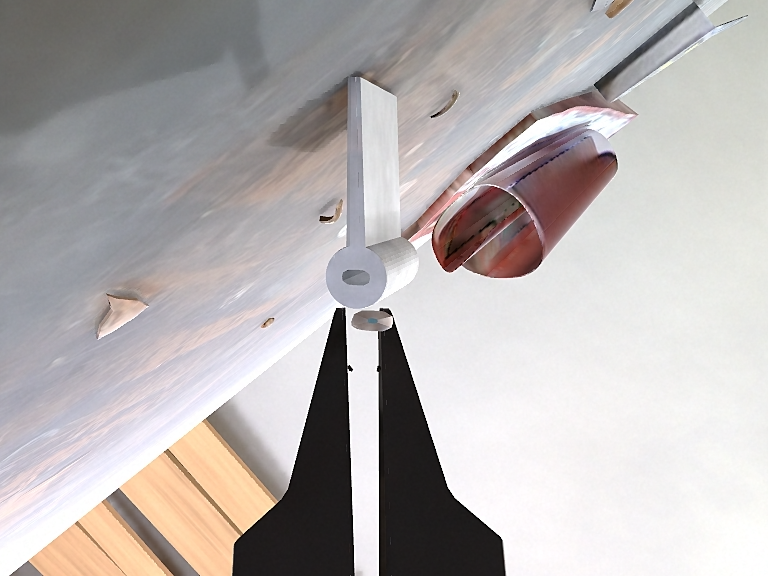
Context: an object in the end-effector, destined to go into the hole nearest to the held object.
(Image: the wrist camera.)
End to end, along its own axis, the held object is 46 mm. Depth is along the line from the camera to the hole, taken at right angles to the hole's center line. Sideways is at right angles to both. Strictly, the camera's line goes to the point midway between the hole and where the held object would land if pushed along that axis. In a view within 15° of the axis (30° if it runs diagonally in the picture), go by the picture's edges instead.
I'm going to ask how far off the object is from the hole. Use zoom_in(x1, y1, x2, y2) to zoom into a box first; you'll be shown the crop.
zoom_in(230, 230, 530, 530)
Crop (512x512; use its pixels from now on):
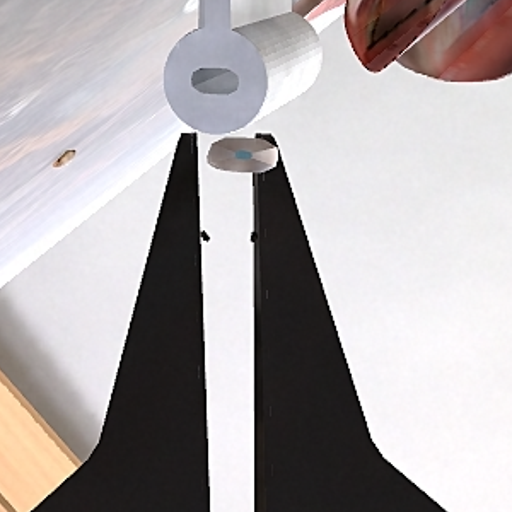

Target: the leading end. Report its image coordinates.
(230, 158)

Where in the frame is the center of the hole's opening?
(214, 81)

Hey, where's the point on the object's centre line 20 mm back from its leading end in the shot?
(234, 156)

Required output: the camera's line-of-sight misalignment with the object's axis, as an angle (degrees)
1

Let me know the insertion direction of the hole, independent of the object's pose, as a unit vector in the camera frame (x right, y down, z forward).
[0.23, -0.13, 0.97]

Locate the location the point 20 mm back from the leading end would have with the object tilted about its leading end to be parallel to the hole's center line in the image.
(168, 200)

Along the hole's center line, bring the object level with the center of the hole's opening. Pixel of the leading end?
(281, 124)

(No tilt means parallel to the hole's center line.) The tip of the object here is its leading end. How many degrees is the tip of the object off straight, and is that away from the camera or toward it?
19°, away from the camera

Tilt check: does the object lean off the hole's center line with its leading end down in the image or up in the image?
Down

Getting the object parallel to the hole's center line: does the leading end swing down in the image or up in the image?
Up

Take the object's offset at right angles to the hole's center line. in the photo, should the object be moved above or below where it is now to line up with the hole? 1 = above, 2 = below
1

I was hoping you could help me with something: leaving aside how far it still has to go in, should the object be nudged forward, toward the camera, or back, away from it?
back
